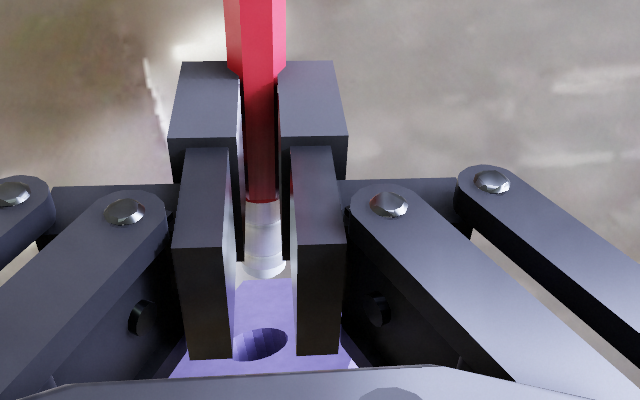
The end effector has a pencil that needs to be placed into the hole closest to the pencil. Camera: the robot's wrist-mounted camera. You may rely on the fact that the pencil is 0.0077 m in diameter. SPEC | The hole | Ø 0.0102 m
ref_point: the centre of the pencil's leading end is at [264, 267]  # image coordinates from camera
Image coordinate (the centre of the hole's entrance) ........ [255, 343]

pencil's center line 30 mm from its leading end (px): [257, 91]
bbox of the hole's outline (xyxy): [223, 327, 287, 361]
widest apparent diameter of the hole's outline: 65 px
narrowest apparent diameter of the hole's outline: 30 px
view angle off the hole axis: 63 degrees
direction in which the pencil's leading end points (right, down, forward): [-0.03, 0.79, 0.61]
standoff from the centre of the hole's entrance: 1.24 cm
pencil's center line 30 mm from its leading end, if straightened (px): [224, 70]
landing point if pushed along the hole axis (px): [278, 339]
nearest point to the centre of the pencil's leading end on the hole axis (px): [240, 271]
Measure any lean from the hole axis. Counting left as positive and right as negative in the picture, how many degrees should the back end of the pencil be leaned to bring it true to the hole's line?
6°
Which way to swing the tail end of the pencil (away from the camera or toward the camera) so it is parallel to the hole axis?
away
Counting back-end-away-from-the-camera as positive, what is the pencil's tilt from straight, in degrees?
-24 degrees
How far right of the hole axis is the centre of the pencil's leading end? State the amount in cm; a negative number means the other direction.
0.36
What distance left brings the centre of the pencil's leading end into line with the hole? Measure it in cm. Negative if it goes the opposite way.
0.36
